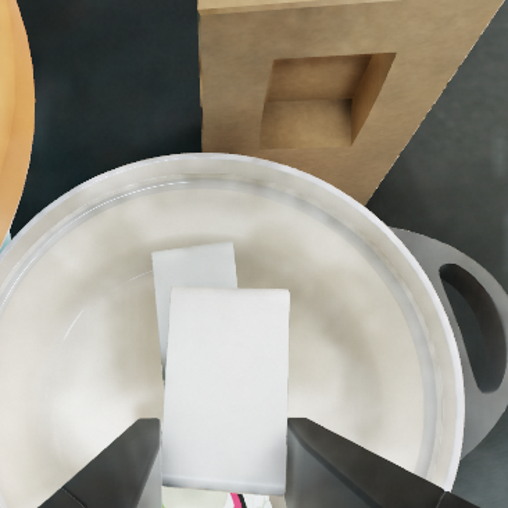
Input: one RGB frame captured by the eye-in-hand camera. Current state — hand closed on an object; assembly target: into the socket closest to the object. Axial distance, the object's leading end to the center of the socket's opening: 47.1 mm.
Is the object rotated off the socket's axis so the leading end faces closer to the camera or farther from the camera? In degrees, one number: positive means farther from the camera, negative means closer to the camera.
6
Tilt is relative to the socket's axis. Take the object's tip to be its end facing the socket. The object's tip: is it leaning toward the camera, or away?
away
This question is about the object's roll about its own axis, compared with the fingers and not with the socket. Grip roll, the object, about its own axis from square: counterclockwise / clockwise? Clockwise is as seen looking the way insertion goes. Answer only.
Counterclockwise
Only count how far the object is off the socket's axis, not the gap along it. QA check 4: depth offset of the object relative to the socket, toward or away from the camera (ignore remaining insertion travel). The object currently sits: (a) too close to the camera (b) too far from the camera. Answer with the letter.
a
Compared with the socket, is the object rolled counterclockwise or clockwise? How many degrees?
Clockwise, 2°
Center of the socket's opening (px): (317, 108)
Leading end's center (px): (224, 313)
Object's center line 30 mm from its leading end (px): (218, 457)
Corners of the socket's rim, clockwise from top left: (271, 59), (400, 51), (353, 146), (256, 149)
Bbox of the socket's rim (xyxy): [256, 51, 400, 149]
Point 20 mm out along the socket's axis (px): (314, 196)
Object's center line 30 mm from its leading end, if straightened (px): (218, 457)
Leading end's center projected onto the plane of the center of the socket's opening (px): (232, 100)
